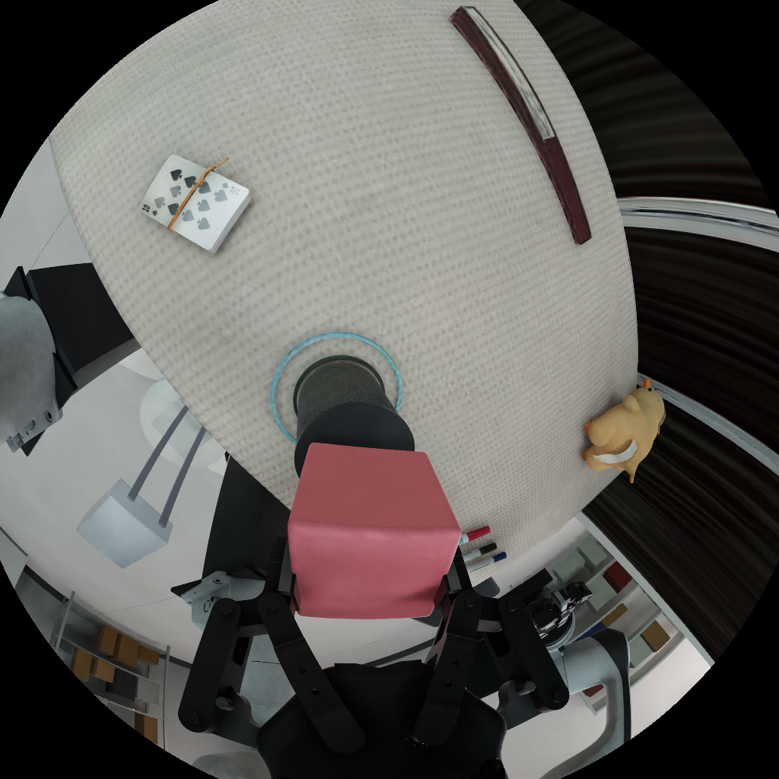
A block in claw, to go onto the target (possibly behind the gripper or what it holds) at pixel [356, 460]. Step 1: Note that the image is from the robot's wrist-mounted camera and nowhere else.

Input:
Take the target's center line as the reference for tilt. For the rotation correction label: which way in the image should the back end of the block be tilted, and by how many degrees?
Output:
Right, 8°
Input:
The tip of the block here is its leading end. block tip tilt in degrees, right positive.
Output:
8
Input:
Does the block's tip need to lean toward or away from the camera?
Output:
It needs to lean toward the camera.
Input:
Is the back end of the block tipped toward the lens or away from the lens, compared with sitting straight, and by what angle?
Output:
Toward the lens, 8°
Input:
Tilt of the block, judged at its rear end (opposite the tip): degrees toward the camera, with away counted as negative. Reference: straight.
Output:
8°
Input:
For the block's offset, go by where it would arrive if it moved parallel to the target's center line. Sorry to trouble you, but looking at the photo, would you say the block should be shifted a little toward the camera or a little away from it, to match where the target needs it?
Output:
toward
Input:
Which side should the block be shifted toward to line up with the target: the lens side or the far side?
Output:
the lens side
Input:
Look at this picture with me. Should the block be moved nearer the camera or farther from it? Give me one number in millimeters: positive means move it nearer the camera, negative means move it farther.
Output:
+5.9 mm
